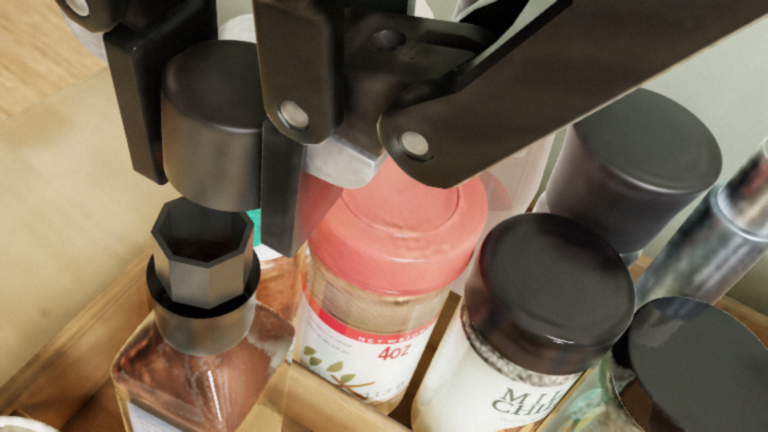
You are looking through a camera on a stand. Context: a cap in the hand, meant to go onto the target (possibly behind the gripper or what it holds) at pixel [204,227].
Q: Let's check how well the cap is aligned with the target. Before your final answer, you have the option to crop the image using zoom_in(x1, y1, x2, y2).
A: zoom_in(30, 0, 380, 350)
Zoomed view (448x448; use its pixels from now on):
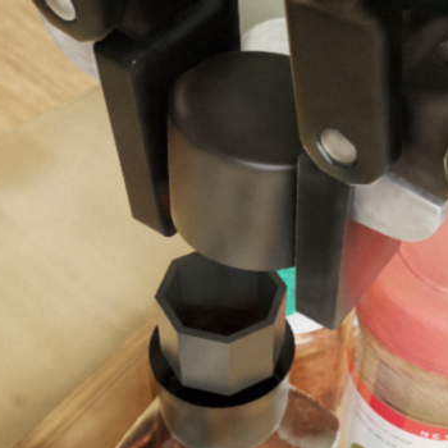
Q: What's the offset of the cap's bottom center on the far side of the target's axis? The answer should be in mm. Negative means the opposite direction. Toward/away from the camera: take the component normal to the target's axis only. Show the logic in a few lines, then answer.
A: Bottom at (258, 210), target at (222, 291)
Gap along the axis ≈ 18.9 mm
Pushed straight on, it lands at (257, 286)
Its miss has a component of 4.5 px away from the camera
Scale that way ≈ 4.61 px/mm
Offset = 4.5 / 4.61 = 1.0 mm
Answer: 1.0
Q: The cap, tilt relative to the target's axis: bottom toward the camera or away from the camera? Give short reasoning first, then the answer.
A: Bottom at (258, 210)
20 mm back along its center line: (268, 103)
If it were straight, that would be at (260, 108)
The difference has a component of 6.1 px away from the camera
At about 4.75 px/mm, that's 6.1 / 4.75 = 1.3 mm
Its upper end leans asin(1.3 / 20) = 4° that way, so its bottom points toward the camera
Answer: toward
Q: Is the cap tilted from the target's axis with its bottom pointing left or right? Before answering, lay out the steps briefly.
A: Bottom at (258, 210)
20 mm back along its center line: (268, 103)
If it were straight, that would be at (260, 108)
The difference has a component of 9.0 px right
At about 7.44 px/mm, that's 9.0 / 7.44 = 1.2 mm
Its upper end leans asin(1.2 / 20) = 3° that way, so its bottom points left
Answer: left
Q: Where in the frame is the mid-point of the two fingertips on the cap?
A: (270, 235)
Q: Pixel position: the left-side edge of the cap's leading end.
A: (169, 205)
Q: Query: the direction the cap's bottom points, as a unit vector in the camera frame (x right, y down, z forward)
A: [-0.23, 0.68, 0.70]
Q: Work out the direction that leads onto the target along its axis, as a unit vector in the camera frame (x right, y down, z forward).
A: [-0.18, 0.63, 0.75]
